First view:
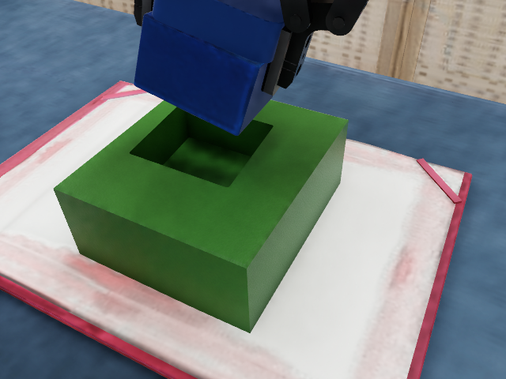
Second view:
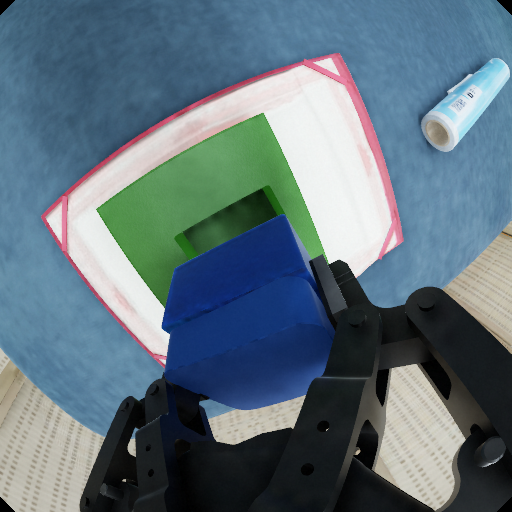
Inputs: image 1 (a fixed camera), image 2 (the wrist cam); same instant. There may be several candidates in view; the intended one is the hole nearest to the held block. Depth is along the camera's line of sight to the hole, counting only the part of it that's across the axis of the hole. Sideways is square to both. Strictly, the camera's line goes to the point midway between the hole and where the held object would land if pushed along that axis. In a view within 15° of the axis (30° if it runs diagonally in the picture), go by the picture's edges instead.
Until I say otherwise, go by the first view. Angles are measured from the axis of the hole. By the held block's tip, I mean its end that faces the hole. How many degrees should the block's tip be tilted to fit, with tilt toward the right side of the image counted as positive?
18°
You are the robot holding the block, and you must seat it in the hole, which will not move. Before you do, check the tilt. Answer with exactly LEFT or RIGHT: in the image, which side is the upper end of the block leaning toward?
RIGHT
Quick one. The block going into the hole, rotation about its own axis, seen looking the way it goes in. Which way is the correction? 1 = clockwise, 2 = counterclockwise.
1
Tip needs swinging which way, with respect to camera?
Away from the camera.
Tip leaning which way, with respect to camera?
Toward the camera.
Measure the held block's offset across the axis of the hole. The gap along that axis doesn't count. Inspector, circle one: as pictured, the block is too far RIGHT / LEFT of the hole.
Right
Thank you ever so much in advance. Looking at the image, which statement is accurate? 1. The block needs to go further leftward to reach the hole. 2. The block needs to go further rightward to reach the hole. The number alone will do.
1
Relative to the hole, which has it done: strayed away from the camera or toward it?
away
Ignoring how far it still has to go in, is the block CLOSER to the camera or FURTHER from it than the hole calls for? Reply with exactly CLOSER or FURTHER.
FURTHER
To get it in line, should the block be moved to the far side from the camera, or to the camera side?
To the camera side, 2 mm.
